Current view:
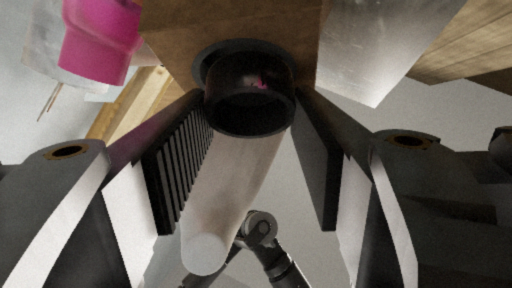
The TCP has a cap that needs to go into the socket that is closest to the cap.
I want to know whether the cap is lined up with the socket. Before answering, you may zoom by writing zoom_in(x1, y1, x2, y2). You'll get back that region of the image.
zoom_in(150, 0, 320, 170)
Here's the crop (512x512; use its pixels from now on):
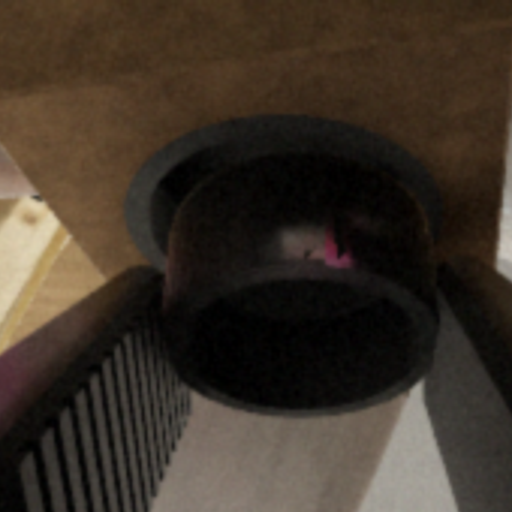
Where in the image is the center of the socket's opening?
(285, 229)
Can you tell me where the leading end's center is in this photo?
(300, 244)
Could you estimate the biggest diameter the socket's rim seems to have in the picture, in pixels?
273
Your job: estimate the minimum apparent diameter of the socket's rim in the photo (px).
164
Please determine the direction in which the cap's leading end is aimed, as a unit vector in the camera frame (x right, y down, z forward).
[-0.02, -0.89, 0.45]
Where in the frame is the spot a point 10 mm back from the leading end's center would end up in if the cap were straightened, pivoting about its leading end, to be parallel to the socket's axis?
(301, 309)
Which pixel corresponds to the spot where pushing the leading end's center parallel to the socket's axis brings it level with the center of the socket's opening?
(300, 221)
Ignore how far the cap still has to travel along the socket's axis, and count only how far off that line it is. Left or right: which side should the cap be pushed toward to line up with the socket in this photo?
left
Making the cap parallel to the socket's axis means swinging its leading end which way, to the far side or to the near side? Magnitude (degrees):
6° to the near side
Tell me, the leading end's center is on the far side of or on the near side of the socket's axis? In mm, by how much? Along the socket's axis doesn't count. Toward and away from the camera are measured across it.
1.8 mm to the near side
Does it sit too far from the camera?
No.
